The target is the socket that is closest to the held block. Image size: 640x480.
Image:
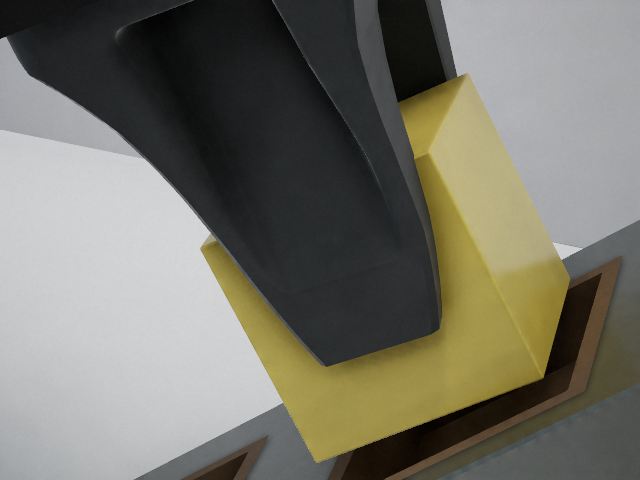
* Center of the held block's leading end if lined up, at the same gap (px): x=457, y=367
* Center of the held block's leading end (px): x=447, y=368
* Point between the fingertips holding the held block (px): x=416, y=286
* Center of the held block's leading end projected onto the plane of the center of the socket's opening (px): x=459, y=386
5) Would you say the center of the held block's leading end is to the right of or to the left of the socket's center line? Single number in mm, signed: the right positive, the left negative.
-1.4
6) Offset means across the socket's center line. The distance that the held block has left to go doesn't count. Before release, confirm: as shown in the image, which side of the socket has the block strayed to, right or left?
Left
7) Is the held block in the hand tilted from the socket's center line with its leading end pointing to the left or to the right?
Left
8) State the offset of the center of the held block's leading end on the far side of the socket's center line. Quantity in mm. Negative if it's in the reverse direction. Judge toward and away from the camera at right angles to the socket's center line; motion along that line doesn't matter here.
2.5
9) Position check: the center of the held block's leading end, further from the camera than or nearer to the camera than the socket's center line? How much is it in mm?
Further, 2.5 mm
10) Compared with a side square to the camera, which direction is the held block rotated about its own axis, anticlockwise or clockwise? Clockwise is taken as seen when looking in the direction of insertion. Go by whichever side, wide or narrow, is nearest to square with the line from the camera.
Clockwise
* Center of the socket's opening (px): x=469, y=385
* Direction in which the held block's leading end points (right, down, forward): [0.45, 0.86, 0.24]
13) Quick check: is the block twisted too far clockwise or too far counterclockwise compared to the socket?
counterclockwise
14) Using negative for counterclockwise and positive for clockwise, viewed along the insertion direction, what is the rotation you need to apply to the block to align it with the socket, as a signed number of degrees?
+2.0°
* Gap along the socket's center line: 3.7 mm
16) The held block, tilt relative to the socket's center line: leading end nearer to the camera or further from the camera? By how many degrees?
Further, 2.0°
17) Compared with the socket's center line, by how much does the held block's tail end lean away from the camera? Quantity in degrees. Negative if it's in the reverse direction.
-2.0
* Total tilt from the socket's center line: 6.4°
